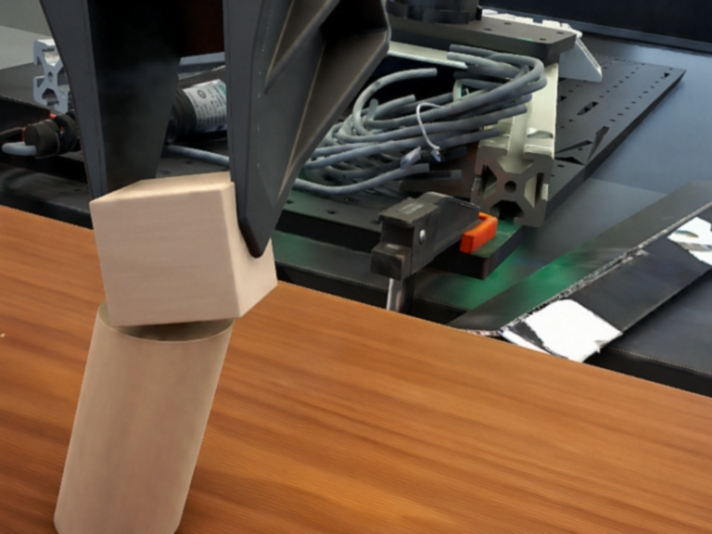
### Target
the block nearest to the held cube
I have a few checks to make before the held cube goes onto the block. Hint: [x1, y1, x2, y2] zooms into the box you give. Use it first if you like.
[0, 134, 400, 534]
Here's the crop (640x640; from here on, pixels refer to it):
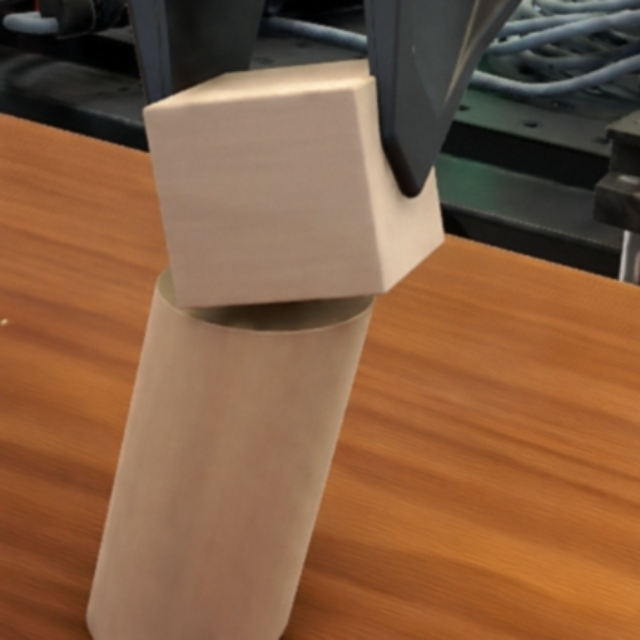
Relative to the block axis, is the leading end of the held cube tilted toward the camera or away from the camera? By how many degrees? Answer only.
10 degrees toward
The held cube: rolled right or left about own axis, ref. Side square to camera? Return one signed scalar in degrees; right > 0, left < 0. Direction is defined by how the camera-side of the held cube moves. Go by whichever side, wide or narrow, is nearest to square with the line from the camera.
-22
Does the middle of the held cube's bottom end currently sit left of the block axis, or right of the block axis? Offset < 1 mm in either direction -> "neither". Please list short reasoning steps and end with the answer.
Leading end at (316, 275), block at (267, 284)
Gap along the axis ≈ 5.1 mm
Pushed straight on, it lands at (314, 308)
Its miss has a component of 48.7 px right
Scale that way ≈ 7.02 px/mm
Offset = 48.7 / 7.02 = 6.9 mm
So: Right
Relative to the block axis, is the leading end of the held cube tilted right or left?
Right
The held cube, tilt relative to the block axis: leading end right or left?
Right
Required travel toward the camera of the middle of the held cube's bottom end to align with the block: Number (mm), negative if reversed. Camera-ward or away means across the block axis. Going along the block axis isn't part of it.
-7.6
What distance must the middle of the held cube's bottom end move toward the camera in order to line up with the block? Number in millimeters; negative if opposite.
-7.6
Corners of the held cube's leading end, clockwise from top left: (177, 311), (254, 257), (446, 242), (386, 296)
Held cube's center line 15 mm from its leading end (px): (299, 172)
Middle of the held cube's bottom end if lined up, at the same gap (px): (268, 252)
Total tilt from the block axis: 16 degrees
